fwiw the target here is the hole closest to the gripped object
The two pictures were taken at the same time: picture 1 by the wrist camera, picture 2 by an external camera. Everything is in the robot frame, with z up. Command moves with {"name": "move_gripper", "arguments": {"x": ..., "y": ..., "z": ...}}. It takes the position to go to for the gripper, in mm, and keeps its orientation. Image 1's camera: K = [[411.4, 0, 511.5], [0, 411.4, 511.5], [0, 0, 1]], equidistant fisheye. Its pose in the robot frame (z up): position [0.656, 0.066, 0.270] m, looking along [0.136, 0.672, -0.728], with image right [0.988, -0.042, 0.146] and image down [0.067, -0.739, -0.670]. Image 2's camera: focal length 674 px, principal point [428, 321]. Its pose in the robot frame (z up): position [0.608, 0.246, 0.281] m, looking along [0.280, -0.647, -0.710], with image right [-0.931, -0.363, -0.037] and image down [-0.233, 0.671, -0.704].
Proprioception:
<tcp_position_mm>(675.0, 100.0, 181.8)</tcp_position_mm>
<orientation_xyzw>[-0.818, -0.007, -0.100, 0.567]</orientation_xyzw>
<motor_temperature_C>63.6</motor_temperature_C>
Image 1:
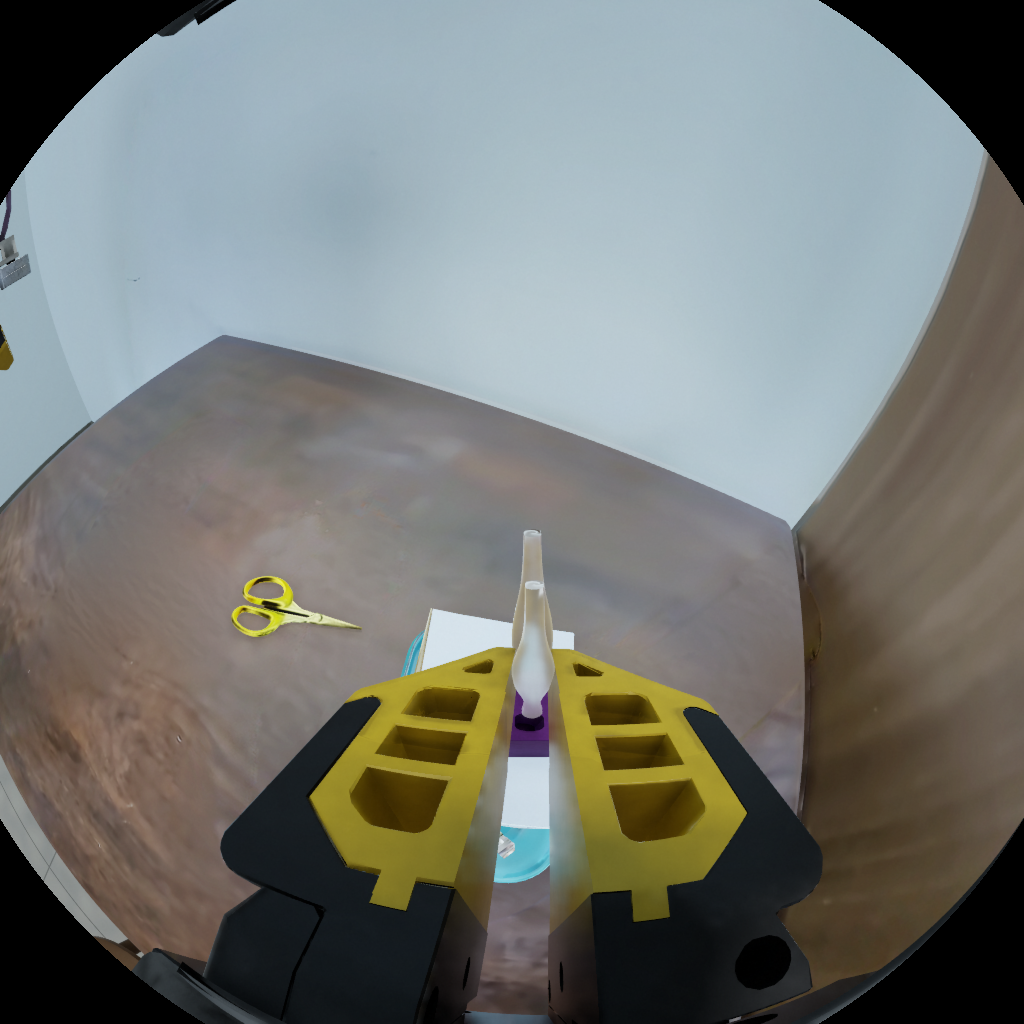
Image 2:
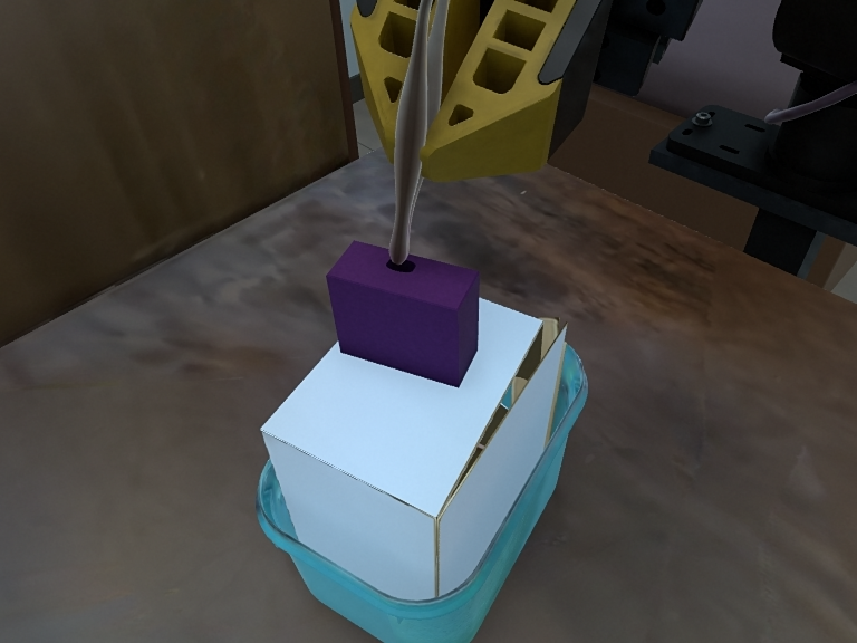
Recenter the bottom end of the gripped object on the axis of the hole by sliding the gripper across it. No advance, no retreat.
{"name": "move_gripper", "arguments": {"x": 674.6, "y": 98.3, "z": 181.8}}

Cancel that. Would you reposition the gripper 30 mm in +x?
{"name": "move_gripper", "arguments": {"x": 705.0, "y": 100.0, "z": 181.8}}
